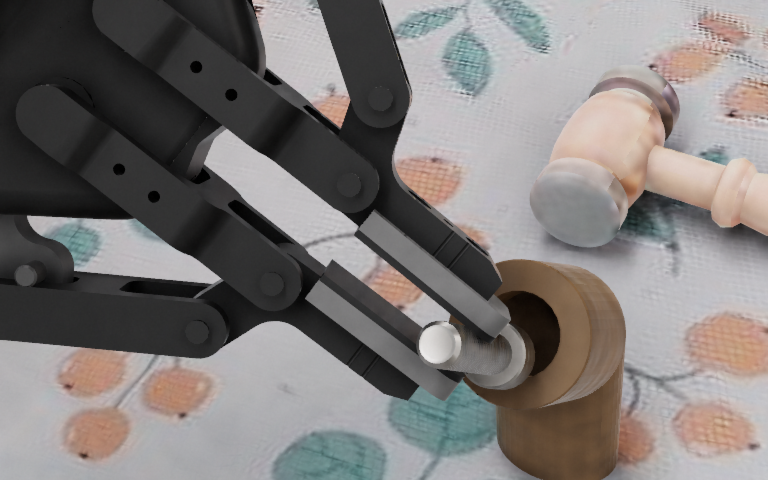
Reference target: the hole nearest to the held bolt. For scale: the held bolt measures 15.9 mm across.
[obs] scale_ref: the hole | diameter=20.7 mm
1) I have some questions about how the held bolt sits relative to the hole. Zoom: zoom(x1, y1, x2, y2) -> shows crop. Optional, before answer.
zoom(370, 260, 570, 460)
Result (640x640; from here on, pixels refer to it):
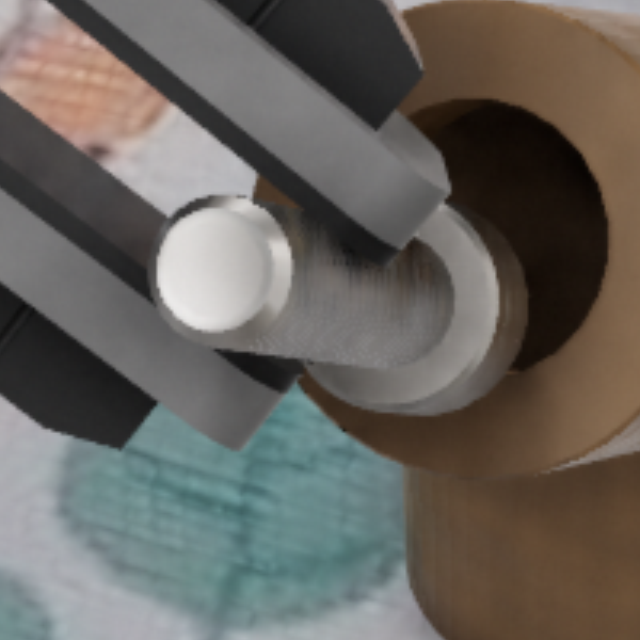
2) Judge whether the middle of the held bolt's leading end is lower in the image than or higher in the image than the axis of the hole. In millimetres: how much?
4.8 mm lower
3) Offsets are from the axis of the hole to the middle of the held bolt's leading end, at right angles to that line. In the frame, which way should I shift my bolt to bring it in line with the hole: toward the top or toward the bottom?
top
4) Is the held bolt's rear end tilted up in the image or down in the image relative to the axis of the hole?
up
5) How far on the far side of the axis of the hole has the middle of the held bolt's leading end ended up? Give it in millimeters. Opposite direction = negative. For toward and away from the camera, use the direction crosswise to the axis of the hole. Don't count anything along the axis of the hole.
3.3
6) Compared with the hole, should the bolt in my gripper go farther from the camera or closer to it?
It should go closer to the camera.
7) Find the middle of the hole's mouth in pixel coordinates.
[472, 238]
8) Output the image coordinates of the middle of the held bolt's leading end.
[426, 307]
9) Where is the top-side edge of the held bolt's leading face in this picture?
[419, 198]
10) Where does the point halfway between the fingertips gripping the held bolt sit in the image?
[253, 230]
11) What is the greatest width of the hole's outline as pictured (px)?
283
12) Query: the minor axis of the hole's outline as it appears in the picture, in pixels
268
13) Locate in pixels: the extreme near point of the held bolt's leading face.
[532, 299]
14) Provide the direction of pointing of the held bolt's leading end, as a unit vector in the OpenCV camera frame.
[0.35, 0.13, 0.93]
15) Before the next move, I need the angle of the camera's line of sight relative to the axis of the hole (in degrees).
17.7
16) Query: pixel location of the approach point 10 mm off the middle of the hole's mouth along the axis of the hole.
[430, 240]
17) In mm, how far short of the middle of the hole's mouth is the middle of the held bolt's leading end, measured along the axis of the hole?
2.1 mm
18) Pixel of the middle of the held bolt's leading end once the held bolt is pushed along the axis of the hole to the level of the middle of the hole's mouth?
[435, 306]
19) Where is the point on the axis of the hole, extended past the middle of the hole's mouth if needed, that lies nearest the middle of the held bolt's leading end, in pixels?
[464, 238]
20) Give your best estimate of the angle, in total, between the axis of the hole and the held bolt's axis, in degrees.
5.3
